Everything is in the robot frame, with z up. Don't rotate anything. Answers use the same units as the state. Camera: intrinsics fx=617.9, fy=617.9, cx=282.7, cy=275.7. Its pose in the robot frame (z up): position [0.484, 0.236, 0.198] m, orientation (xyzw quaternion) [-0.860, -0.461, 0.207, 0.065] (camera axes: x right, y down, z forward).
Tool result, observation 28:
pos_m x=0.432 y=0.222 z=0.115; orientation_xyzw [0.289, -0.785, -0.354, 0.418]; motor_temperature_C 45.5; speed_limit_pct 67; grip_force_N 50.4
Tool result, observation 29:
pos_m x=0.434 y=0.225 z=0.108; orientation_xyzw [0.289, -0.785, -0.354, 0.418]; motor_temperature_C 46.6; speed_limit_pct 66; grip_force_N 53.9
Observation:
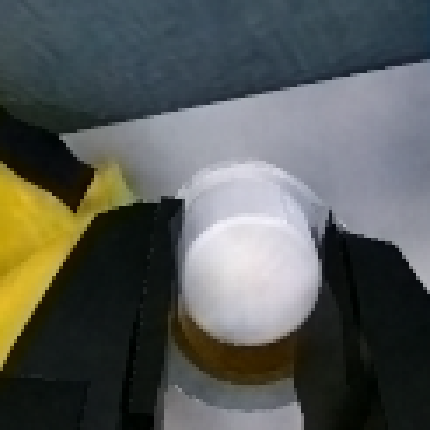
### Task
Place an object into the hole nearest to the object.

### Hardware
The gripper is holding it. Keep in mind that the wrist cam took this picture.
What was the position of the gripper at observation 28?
x=0.432 y=0.222 z=0.115
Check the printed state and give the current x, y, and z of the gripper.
x=0.434 y=0.225 z=0.108
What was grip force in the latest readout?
53.9 N
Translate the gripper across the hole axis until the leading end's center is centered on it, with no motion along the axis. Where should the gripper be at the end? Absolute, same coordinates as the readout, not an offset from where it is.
x=0.444 y=0.219 z=0.100
